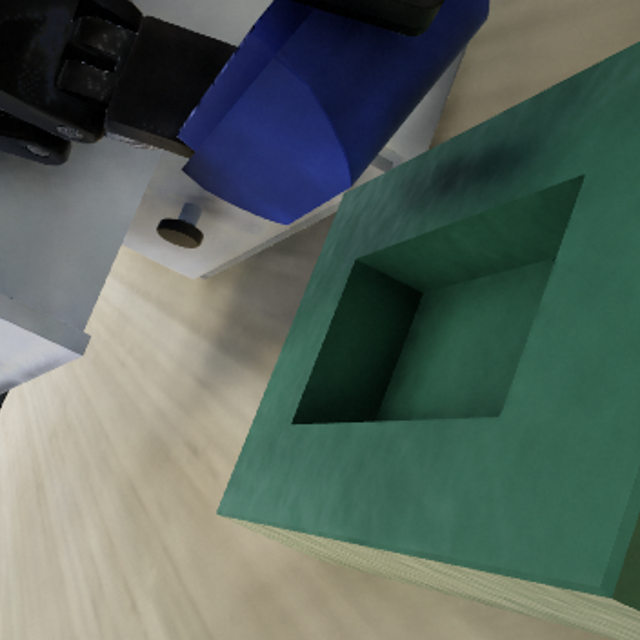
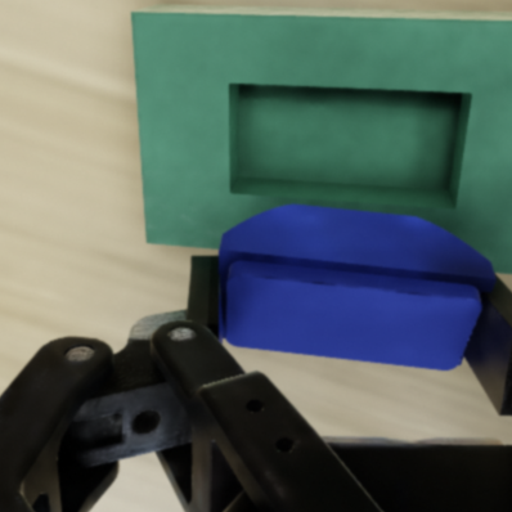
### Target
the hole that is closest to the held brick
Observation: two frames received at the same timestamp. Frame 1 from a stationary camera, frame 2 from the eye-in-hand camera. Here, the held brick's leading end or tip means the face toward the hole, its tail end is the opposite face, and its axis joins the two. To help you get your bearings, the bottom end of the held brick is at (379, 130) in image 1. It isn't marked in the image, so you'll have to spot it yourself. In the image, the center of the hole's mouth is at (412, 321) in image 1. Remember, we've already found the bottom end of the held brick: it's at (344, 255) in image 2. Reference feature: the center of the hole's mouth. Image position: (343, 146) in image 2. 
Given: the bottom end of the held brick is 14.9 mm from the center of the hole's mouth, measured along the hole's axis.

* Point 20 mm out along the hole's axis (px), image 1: (296, 263)
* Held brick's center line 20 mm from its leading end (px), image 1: (281, 45)
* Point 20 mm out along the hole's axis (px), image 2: (340, 170)
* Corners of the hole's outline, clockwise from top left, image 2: (228, 82), (472, 93), (455, 209), (229, 193)
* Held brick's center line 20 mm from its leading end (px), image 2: (346, 311)
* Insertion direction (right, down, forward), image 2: [0.17, -0.38, 0.91]
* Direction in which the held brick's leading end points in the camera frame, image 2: [0.10, -0.62, 0.78]
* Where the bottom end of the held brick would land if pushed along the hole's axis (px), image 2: (346, 232)
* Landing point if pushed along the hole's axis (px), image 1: (460, 172)
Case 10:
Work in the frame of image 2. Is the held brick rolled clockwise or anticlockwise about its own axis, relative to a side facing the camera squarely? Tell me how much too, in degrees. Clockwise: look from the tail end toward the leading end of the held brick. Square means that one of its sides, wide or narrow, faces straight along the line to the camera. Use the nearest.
Clockwise, 9 degrees
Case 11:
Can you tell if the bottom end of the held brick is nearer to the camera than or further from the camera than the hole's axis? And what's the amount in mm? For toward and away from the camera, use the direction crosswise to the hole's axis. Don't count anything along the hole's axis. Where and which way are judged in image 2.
Further, 26.1 mm
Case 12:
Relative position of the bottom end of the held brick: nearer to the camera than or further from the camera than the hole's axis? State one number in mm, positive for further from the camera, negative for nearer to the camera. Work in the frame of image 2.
26.1
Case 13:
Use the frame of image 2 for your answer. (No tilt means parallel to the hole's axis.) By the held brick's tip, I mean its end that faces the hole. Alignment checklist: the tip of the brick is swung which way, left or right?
left
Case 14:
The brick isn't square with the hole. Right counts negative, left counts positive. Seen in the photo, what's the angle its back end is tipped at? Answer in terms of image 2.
-4°
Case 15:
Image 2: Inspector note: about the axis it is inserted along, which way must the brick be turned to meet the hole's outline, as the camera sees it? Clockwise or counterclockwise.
counterclockwise
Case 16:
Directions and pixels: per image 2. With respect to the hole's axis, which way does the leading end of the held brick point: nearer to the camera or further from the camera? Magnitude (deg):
Nearer, 16 degrees
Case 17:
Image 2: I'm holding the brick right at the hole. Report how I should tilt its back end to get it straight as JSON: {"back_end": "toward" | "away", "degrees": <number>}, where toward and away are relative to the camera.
{"back_end": "toward", "degrees": 16}
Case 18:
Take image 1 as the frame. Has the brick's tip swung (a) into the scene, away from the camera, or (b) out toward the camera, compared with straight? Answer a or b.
b
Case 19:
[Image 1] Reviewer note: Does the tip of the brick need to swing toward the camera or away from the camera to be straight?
The tip needs to swing 10° away from the camera.
